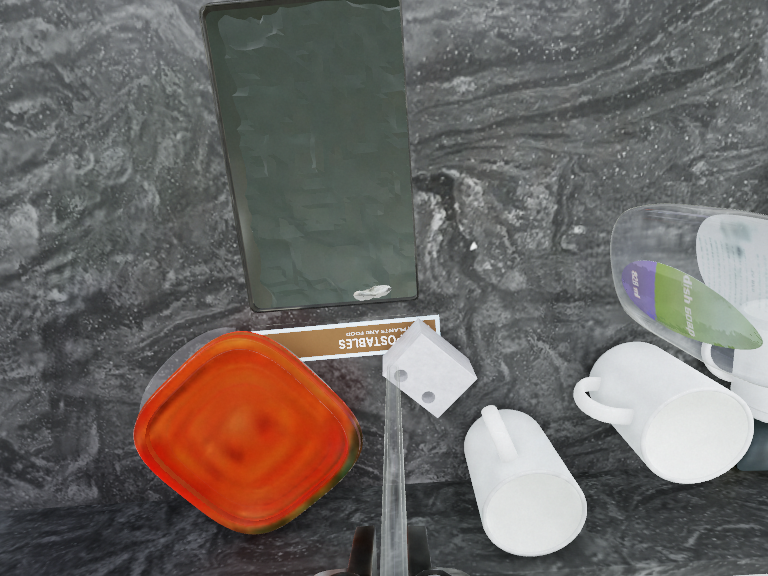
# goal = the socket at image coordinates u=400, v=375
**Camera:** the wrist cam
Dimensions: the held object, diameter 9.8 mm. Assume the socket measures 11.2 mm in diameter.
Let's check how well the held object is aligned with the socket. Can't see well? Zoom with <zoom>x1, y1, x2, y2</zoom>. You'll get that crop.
<zoom>350, 320, 450, 420</zoom>
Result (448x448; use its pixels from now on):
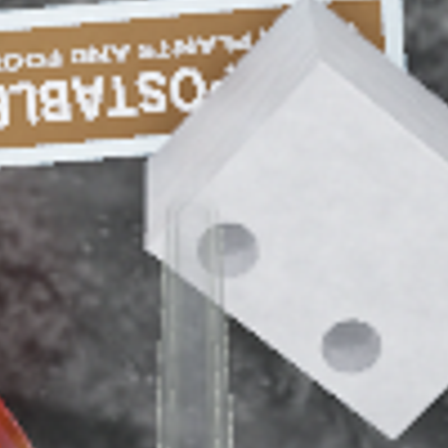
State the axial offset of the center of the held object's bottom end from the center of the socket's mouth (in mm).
4.3
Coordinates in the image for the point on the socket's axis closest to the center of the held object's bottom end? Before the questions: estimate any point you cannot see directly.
(228, 261)
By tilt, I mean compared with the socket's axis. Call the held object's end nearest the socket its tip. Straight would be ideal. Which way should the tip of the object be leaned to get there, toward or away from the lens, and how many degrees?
Toward the lens, 6°
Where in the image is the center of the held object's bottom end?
(192, 218)
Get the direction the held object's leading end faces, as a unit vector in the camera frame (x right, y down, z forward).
[0.02, -0.17, 0.99]
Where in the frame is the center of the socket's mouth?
(228, 250)
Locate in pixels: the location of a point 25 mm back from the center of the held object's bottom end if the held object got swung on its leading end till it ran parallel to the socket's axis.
(195, 286)
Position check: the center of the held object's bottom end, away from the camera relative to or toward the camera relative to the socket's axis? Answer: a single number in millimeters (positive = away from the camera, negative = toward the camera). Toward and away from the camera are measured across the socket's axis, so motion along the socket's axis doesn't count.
-8.8
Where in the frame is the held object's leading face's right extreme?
(220, 217)
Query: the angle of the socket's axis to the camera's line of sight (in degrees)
27
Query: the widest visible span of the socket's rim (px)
62
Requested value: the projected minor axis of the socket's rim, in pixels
56
